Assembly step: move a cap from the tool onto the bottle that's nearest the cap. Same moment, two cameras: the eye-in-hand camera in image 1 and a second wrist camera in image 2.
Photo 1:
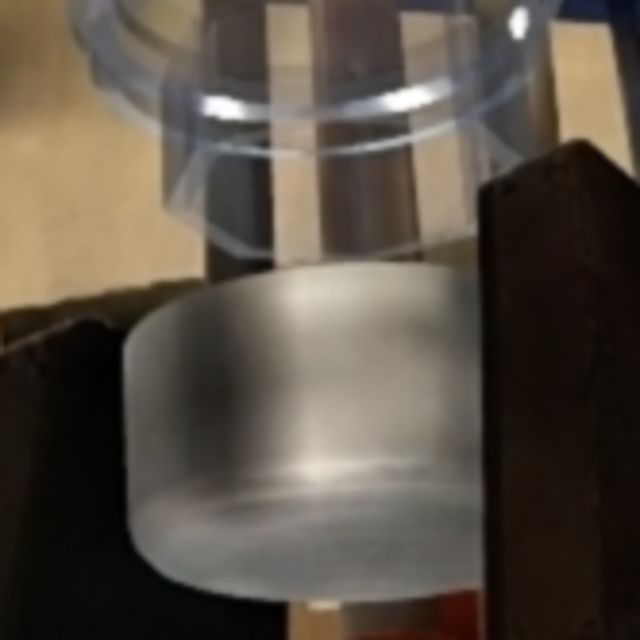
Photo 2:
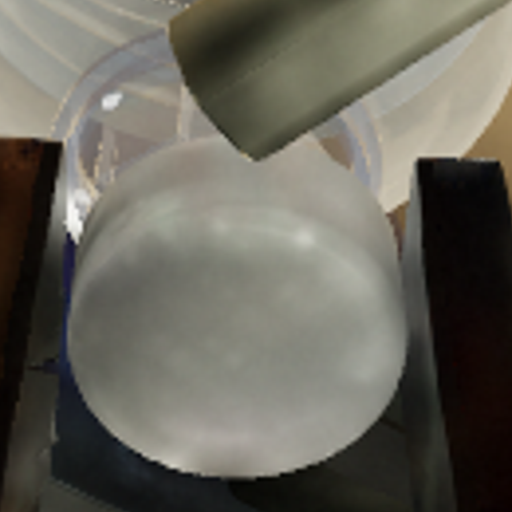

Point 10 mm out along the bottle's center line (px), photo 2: (200, 312)
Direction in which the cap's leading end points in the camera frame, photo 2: [0.00, -0.53, 0.85]
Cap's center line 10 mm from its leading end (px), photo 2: (235, 352)
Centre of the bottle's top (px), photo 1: (352, 192)
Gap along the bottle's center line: 8.1 mm
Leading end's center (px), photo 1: (353, 350)
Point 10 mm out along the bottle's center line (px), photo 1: (364, 357)
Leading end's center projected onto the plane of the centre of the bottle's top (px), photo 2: (240, 210)
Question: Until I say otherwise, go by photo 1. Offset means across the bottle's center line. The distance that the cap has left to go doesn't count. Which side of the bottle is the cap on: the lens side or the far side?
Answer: the far side
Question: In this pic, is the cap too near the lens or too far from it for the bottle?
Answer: Too far
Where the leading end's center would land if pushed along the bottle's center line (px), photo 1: (343, 221)
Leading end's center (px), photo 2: (237, 270)
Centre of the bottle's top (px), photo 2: (206, 236)
